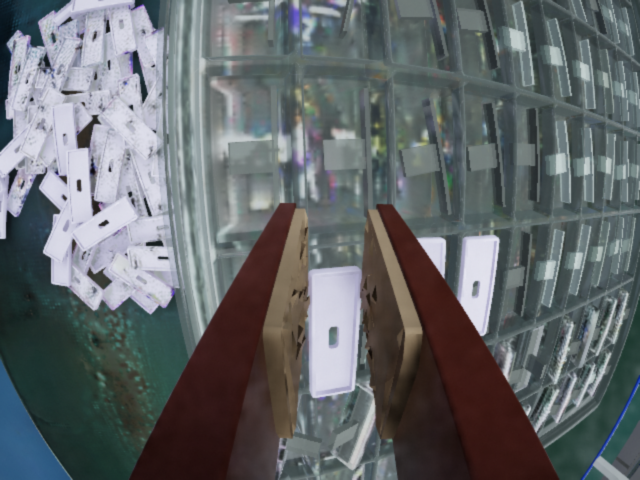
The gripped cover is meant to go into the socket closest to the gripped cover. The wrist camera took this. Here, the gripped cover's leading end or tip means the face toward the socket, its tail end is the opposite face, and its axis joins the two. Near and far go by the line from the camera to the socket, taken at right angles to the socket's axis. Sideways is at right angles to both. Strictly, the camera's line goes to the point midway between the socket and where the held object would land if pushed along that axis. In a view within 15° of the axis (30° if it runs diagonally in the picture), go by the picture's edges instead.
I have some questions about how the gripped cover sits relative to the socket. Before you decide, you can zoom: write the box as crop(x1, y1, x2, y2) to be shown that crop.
crop(220, 190, 490, 460)
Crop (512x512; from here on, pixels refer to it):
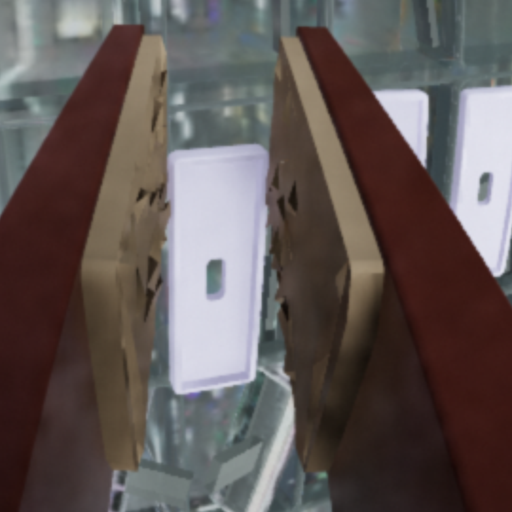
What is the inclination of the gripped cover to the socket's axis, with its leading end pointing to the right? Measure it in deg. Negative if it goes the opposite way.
1
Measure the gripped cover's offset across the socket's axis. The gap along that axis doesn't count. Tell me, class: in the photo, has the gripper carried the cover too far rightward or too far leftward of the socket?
It has carried it too far leftward.
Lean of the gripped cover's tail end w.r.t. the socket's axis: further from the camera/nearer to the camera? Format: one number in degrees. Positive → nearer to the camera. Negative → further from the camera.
-1
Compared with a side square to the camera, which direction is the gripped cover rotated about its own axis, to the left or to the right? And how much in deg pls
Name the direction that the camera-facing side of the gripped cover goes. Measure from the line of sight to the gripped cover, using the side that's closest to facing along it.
right, 25°
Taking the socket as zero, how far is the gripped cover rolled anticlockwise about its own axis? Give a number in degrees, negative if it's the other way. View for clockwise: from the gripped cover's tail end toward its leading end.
-2
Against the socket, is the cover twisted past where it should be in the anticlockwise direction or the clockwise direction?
clockwise
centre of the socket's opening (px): (249, 245)
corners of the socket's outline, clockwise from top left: (169, 112), (322, 96), (310, 345), (181, 373)
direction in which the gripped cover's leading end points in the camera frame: [-0.25, -0.26, 0.93]
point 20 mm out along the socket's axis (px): (308, 321)
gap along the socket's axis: 4.8 mm
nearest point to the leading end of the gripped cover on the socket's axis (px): (261, 261)
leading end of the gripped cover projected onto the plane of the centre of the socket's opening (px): (202, 257)
